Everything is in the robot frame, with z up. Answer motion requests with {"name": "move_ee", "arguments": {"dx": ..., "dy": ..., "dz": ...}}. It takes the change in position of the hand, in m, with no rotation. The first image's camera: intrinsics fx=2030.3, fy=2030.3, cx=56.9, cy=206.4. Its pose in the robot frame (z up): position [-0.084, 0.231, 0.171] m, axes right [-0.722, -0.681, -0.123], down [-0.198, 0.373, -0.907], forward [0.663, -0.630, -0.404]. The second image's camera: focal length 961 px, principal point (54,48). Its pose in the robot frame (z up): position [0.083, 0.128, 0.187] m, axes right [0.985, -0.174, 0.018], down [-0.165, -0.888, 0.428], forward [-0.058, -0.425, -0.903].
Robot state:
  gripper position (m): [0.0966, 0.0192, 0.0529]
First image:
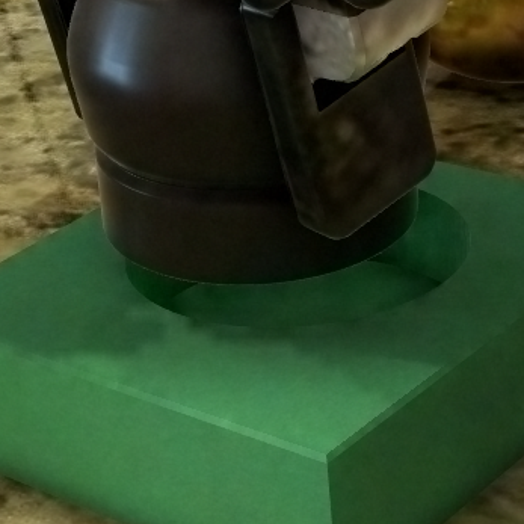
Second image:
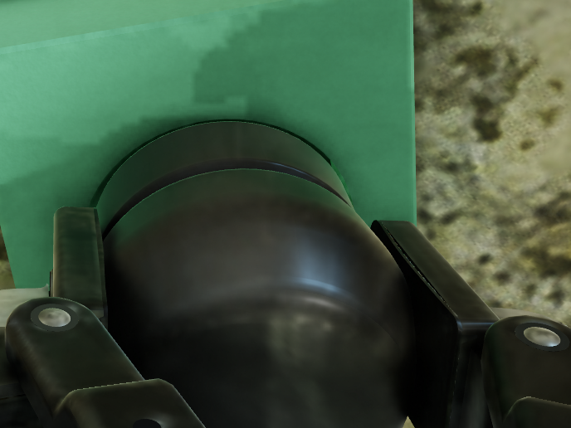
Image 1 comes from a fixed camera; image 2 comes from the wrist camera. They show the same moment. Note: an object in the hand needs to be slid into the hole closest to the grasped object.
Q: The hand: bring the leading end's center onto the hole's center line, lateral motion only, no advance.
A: {"name": "move_ee", "arguments": {"dx": 0.0004, "dy": -0.0085, "dz": 0.0000}}
